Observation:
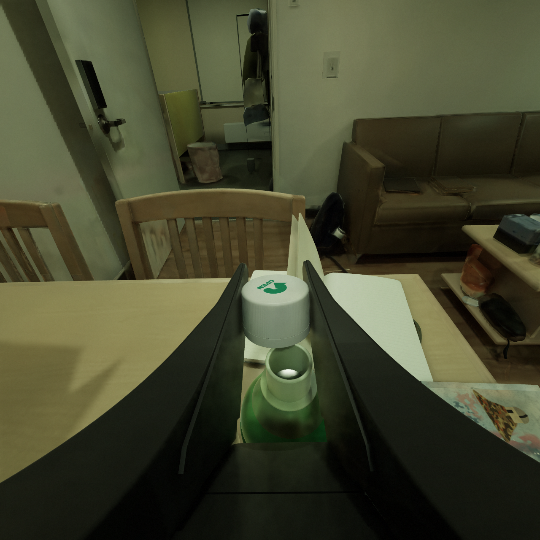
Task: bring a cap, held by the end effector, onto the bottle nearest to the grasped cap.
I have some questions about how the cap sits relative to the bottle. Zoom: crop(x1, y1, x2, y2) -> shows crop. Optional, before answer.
crop(200, 230, 380, 410)
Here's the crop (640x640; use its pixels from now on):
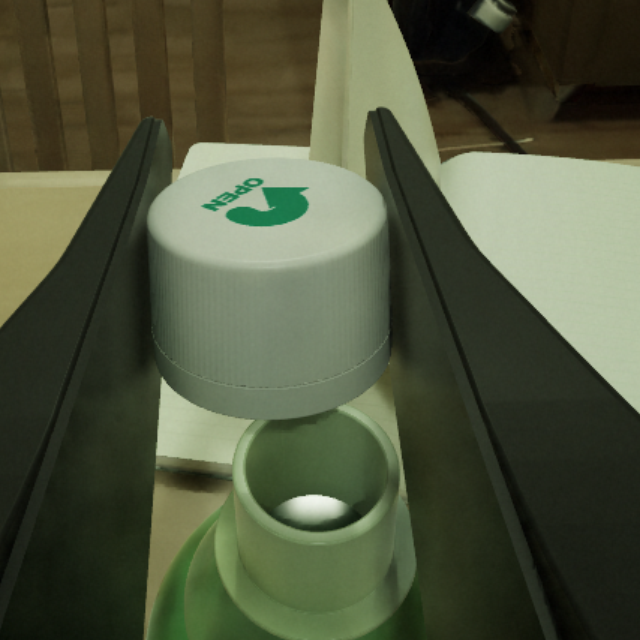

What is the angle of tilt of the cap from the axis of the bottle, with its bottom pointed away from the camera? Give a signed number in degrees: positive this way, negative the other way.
-13.5

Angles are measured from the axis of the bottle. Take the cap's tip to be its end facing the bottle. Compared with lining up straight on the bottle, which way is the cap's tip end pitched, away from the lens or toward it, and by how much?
Toward the lens, 13.5°

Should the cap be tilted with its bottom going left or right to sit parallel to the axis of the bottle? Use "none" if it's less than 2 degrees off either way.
none

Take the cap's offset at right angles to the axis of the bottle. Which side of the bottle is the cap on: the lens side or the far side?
the lens side

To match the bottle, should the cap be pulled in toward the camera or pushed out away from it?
Pushed out

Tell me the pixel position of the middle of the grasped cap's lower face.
[272, 343]

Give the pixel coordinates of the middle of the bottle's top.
[315, 465]

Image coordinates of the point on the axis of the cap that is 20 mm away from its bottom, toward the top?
[266, 207]

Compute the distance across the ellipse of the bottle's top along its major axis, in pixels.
170 px

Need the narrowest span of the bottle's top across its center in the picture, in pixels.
147 px

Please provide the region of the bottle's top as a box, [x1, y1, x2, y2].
[231, 396, 400, 545]

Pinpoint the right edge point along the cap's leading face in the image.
[391, 340]

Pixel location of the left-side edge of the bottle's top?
[231, 465]

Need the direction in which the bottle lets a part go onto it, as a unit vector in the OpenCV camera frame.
[0.04, 0.80, 0.59]

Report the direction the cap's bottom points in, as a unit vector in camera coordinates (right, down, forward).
[0.05, 0.92, 0.39]

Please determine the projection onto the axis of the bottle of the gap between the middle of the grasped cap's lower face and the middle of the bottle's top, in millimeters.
28 mm

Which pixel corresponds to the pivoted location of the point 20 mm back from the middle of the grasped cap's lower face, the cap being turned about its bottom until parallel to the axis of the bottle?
[268, 229]

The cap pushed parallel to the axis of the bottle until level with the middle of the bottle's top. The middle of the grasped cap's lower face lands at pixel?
[277, 471]
